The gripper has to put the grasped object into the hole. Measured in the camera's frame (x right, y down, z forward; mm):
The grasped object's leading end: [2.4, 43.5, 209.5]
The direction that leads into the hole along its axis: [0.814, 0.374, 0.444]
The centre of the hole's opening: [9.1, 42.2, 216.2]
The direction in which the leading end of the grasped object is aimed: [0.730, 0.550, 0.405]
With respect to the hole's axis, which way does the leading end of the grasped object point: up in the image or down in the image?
Down
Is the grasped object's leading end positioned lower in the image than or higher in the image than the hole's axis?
Lower
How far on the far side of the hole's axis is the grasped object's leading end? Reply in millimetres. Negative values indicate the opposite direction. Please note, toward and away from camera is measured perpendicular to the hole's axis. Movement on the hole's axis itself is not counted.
-2.6
